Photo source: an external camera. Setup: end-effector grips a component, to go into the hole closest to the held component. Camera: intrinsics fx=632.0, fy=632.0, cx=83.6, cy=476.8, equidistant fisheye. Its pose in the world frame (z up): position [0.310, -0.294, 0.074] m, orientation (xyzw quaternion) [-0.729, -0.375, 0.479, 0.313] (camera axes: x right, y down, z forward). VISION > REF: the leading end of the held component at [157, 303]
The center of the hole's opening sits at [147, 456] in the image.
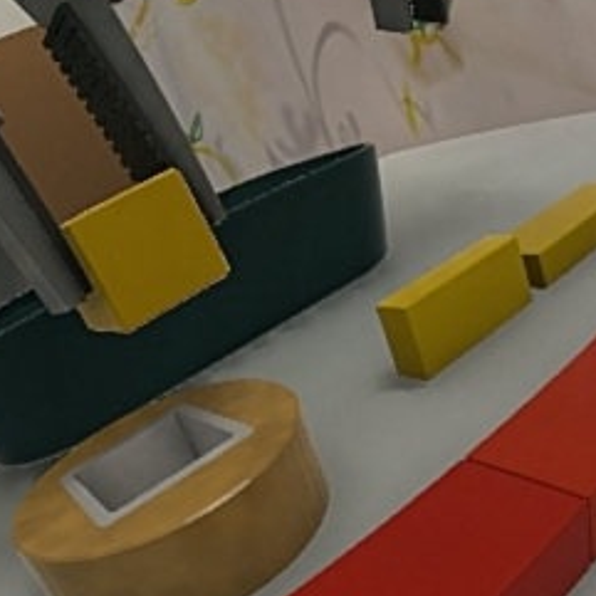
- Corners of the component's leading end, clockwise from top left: [89, 332], [181, 278], [234, 272], [126, 335]
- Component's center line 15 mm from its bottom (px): [127, 248]
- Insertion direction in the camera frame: [0.46, 0.82, 0.34]
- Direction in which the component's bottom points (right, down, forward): [0.48, 0.81, 0.34]
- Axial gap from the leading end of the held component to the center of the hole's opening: 28.3 mm
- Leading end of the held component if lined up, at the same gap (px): [91, 348]
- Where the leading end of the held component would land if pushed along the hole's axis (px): [206, 405]
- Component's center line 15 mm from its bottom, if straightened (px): [128, 247]
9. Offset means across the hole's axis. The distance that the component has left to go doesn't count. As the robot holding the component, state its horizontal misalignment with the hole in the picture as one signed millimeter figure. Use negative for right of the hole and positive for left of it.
-18.1 mm
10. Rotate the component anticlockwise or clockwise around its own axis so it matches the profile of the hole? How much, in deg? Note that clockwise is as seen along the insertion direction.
0°
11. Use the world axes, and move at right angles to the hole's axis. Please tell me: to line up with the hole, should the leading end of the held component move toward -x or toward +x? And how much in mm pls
+x, 8.3 mm
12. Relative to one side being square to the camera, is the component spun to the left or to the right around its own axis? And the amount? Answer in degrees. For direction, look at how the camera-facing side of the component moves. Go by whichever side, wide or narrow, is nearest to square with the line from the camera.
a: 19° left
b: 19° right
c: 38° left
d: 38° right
b
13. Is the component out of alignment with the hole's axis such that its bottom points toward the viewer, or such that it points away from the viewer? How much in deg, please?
0°
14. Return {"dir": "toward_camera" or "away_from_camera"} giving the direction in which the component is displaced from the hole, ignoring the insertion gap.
{"dir": "away_from_camera"}
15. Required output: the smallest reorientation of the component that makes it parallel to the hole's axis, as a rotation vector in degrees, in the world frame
[-1, 1, 0]
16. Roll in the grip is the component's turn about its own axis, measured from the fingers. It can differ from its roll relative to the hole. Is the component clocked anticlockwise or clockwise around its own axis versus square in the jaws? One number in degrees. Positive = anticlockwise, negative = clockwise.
0
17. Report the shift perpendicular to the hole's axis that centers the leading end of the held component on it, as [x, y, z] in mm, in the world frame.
[8.3, -21.2, 0.0]
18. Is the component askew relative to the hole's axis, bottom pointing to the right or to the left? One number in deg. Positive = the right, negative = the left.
1
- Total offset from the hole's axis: 22.8 mm
